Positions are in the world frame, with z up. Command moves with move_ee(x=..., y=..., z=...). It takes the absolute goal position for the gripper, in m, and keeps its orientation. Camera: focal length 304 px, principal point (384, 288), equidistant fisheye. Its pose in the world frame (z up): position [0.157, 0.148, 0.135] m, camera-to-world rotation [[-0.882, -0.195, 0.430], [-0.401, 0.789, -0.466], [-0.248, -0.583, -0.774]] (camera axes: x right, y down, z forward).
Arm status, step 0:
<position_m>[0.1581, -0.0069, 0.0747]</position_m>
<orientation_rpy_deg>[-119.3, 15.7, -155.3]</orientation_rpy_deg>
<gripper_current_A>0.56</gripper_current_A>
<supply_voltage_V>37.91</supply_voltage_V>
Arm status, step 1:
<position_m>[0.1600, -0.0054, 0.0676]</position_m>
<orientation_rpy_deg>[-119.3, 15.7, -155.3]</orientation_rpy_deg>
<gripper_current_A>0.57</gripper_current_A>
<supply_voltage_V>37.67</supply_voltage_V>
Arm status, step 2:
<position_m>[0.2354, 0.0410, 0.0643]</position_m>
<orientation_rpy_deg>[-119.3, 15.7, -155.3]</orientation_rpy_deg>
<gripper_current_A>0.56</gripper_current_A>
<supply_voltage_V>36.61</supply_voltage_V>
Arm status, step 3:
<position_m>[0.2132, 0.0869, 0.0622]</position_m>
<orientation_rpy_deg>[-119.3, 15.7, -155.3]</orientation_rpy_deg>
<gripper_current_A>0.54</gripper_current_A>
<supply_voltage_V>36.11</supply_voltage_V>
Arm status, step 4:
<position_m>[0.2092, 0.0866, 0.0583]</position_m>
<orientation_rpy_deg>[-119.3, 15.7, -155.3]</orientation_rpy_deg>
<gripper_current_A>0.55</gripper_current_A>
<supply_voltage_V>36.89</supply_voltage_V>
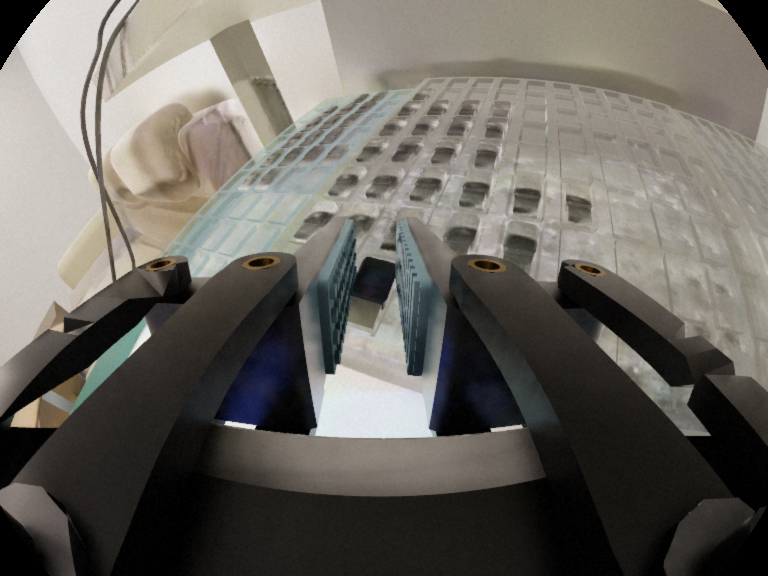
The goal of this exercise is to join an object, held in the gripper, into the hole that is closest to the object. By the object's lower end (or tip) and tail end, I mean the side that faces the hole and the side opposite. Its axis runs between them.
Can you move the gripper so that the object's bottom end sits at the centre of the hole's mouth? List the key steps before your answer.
Now at [0.2092, 0.0866, 0.0583]
Move by [0.0044, -0.0041, -0.0049]
x: 0.2092 + 0.0044 = 0.2136
y: 0.0866 - 0.0041 = 0.0825
z: 0.0583 - 0.0049 = 0.0534
=> move_ee(x=0.2136, y=0.0825, z=0.0534)
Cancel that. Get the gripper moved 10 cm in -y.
move_ee(x=0.2092, y=-0.0134, z=0.0583)
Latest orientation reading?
[-119.3, 15.7, -155.3]
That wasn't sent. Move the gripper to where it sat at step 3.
move_ee(x=0.2132, y=0.0869, z=0.0622)
